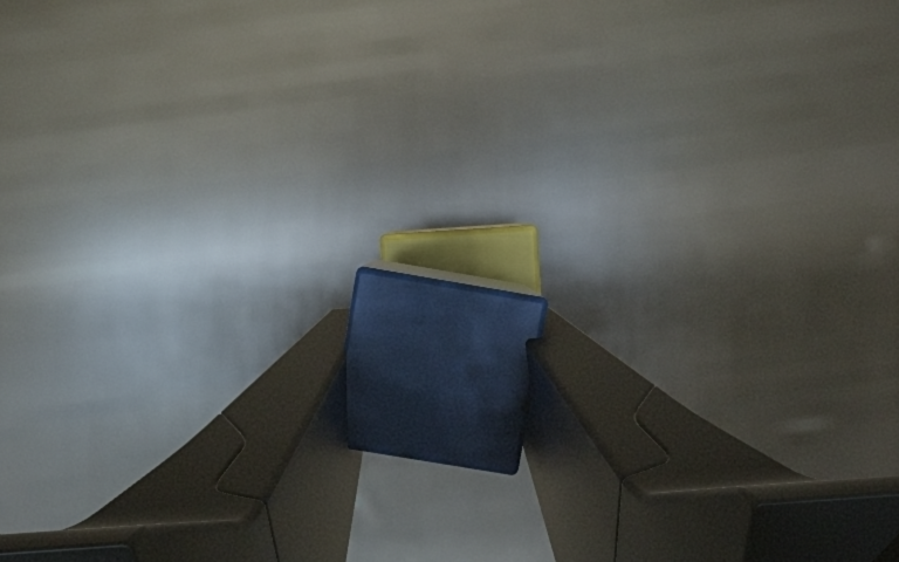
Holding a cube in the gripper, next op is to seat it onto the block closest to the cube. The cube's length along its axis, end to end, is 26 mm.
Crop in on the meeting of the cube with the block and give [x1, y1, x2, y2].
[240, 140, 640, 540]
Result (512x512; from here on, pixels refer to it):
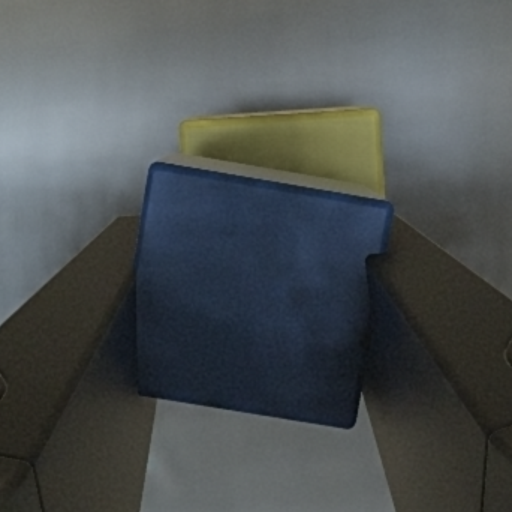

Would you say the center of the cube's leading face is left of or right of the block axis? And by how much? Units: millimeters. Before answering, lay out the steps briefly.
Leading end at (251, 261), block at (285, 215)
Gap along the axis ≈ 7.3 mm
Pushed straight on, it lands at (251, 252)
Its miss has a component of 34.2 px left
Scale that way ≈ 7.42 px/mm
Offset = 34.2 / 7.42 = 4.6 mm
Answer: left, 4.6 mm

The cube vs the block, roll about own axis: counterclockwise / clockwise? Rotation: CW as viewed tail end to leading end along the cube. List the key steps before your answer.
Across its leading end, its midline runs from (153, 244) to (349, 277)
Matched to the block, that would run from (151, 268) to (351, 254)
So it's rolled about 13° clockwise
Answer: clockwise

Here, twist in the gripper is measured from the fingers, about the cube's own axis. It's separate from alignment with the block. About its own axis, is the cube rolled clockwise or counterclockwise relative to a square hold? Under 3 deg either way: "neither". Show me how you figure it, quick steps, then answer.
Across its leading end, its midline runs from (153, 244) to (349, 277)
Square in the fingers, that would run from (151, 267) to (351, 254)
So it's rolled about 13° clockwise
Answer: clockwise

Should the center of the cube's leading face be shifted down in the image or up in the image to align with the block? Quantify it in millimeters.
up, 5.0 mm

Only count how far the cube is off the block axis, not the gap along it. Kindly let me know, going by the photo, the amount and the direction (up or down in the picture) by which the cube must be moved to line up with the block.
Up, 5.0 mm

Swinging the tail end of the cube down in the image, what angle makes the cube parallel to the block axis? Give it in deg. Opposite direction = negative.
1

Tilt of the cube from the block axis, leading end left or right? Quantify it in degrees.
0 deg
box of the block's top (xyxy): [176, 106, 393, 322]
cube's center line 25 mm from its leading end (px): (253, 296)
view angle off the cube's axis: 8 deg
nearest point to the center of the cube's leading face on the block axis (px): (287, 222)
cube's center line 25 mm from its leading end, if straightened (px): (251, 300)
